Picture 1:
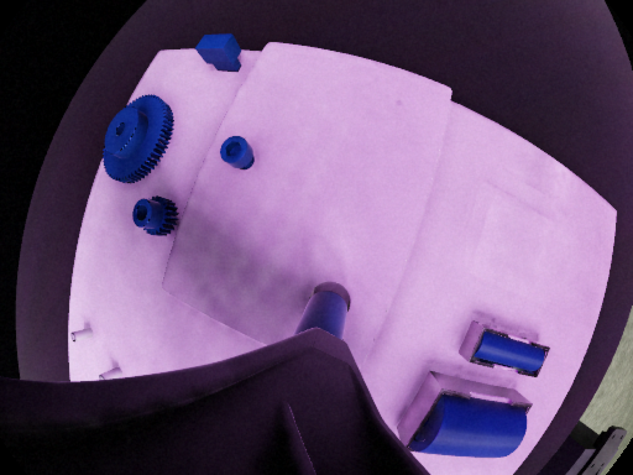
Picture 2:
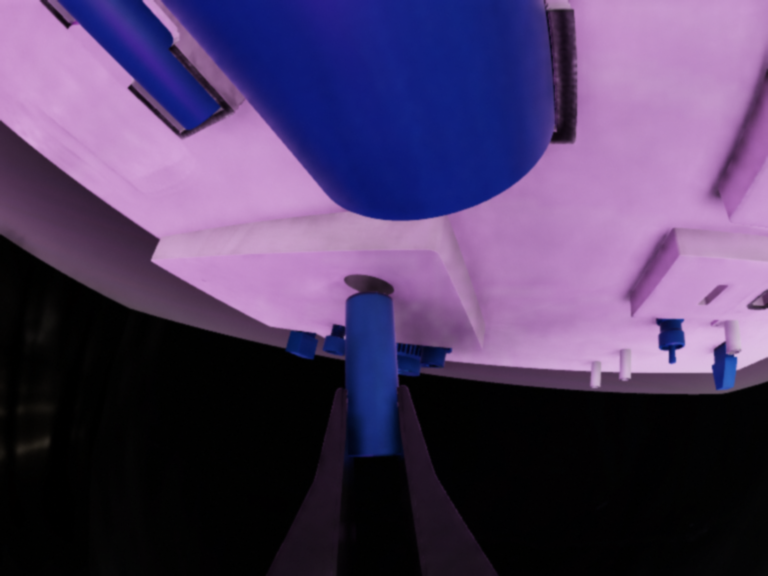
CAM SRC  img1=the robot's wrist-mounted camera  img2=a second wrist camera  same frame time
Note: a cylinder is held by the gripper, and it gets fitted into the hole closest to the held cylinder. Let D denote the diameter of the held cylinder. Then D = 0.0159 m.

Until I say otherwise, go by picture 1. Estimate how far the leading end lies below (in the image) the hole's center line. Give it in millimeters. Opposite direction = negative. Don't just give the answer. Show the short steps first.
Leading end at (327, 308), hole at (329, 301)
Gap along the axis ≈ 5.7 mm
Pushed straight in, it lands at (328, 305)
Its miss has a component of 3.4 px toward the bottom of the picture
Scale that way ≈ 2.32 px/mm
Offset = 3.4 / 2.32 = 1.5 mm
=> 1.5

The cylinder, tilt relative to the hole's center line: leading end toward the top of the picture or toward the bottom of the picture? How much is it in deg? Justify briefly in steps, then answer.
Leading end at (327, 308)
10 mm back along its center line: (323, 320)
If it were straight, that would be at (325, 313)
The difference has a component of 7.0 px toward the bottom of the picture
At about 2.64 px/mm, that's 7.0 / 2.64 = 2.7 mm
Its back end leans asin(2.7 / 10) = 16° that way, so its leading end points toward the top of the picture
=> up, 16 degrees
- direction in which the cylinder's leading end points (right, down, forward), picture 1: [0.18, -0.21, 0.96]
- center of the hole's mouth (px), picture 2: (368, 285)
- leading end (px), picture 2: (369, 301)
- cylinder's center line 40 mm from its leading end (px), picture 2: (373, 424)
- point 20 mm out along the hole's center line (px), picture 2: (355, 342)
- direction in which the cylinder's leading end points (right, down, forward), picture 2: [-0.05, -0.88, 0.48]
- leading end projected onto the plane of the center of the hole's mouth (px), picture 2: (372, 285)

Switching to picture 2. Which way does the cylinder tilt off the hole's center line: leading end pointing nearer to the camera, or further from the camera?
further

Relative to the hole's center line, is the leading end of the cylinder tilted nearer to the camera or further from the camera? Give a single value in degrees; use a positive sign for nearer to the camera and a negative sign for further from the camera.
-9

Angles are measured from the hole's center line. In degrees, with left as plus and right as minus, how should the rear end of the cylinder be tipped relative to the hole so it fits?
+13°

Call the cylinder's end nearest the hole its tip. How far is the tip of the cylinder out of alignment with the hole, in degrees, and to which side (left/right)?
13 degrees, left
